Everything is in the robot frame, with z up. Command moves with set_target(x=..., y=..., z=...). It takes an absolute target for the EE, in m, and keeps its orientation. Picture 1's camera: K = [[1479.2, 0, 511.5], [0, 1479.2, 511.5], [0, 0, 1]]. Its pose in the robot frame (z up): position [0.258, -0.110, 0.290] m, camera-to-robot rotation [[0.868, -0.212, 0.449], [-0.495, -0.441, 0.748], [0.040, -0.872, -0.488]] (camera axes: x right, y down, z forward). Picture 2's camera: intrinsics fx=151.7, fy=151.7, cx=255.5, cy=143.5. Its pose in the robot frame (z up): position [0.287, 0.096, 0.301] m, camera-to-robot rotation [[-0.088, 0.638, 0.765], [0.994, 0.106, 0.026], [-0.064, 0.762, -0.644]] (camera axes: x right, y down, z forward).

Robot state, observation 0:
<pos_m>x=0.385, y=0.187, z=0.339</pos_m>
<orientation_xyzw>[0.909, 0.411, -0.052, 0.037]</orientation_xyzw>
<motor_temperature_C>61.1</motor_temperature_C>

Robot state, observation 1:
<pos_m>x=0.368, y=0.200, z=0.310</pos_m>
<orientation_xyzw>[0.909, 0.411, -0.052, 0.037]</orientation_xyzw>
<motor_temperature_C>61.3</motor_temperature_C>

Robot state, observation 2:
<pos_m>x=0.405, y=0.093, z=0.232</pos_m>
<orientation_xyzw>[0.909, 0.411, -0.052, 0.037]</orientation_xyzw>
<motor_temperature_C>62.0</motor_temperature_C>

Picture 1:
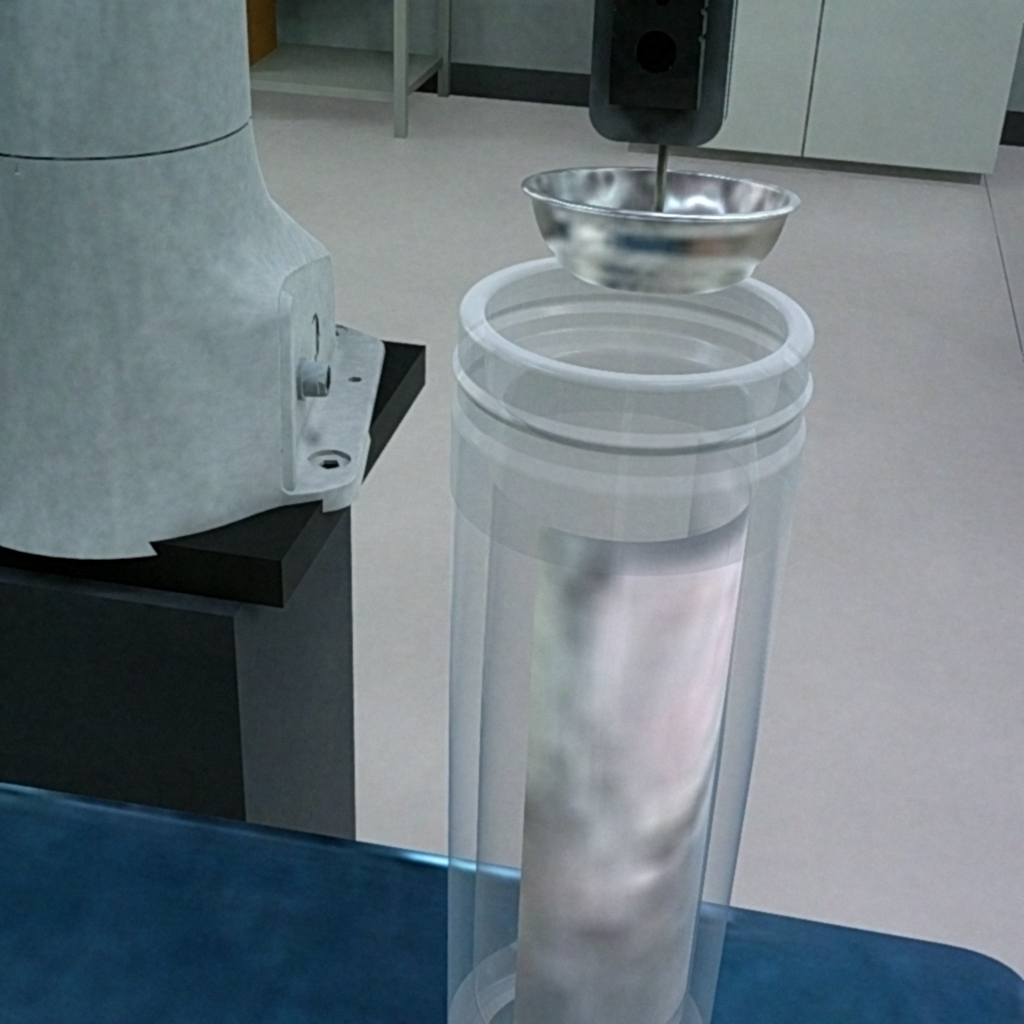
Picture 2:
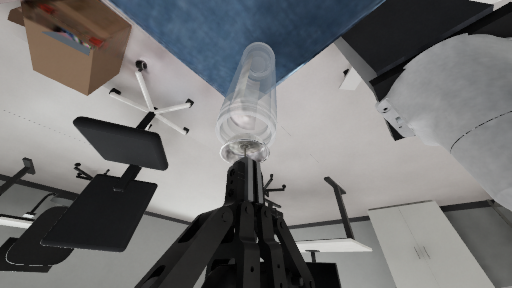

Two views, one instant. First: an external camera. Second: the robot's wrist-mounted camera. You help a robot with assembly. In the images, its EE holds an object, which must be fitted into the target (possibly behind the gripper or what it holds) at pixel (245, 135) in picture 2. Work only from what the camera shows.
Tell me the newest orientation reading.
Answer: [0.909, 0.411, -0.052, 0.037]
